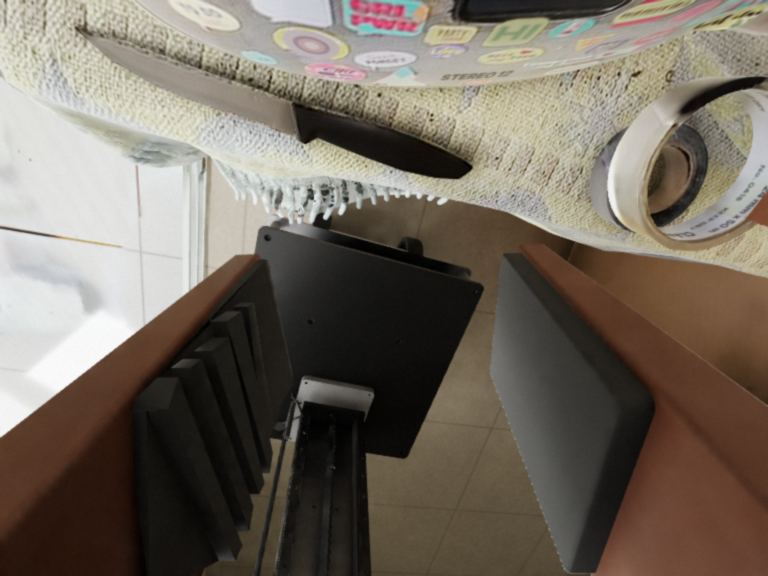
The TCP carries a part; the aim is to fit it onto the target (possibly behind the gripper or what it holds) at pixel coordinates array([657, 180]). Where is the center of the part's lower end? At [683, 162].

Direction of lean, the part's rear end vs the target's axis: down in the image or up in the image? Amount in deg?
3° down
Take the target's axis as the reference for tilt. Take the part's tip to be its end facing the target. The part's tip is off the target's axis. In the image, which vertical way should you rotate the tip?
Down
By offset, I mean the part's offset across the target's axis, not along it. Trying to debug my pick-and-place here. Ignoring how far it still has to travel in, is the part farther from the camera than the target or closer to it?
Farther
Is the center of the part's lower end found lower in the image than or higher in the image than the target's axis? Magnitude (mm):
13 mm higher
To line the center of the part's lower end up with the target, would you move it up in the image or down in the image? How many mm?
13 mm down
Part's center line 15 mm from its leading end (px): [704, 167]
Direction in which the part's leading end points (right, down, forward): [-0.08, -0.47, 0.88]
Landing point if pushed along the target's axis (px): [668, 160]
